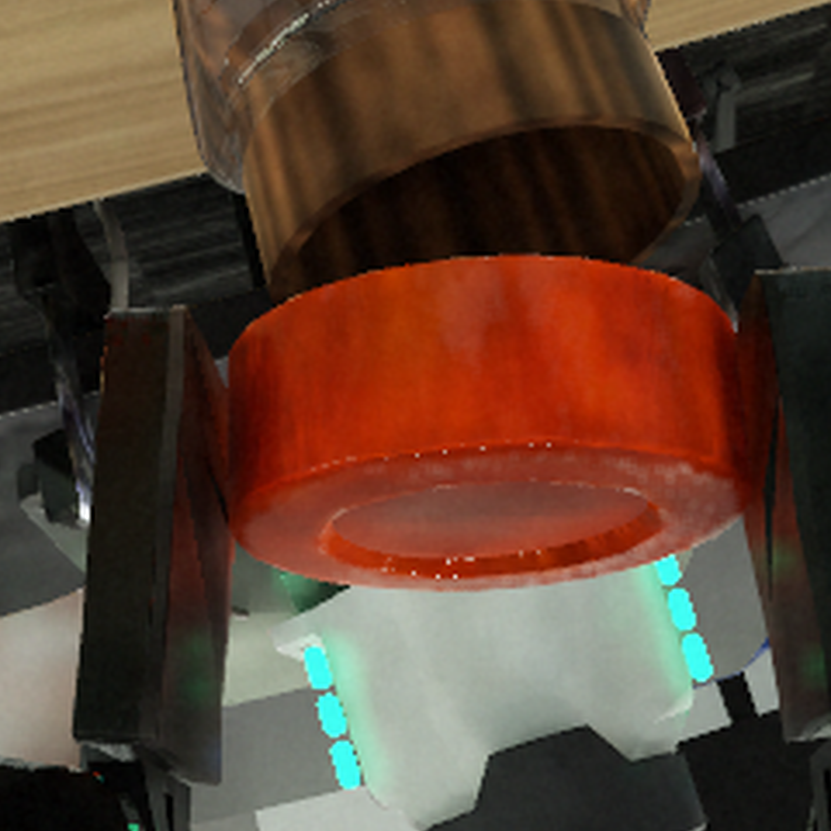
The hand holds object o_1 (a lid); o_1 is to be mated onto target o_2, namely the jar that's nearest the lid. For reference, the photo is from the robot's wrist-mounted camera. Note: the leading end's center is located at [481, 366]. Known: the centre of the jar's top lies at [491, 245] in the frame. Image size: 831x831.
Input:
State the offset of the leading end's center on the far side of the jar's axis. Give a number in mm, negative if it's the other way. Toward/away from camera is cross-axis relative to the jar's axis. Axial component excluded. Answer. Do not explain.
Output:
11
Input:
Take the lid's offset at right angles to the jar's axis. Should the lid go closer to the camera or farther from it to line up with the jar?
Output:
Closer
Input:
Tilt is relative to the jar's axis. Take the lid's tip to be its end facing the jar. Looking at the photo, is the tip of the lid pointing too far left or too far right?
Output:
It's pointing too far right.
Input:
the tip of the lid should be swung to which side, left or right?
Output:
left
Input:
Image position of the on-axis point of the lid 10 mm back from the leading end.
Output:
[488, 474]
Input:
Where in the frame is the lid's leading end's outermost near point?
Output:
[444, 257]
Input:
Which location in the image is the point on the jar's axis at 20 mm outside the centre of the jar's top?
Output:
[565, 467]
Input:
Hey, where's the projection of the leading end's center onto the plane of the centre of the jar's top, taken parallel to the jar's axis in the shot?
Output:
[464, 311]
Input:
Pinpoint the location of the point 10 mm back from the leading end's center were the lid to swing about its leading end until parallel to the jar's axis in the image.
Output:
[515, 470]
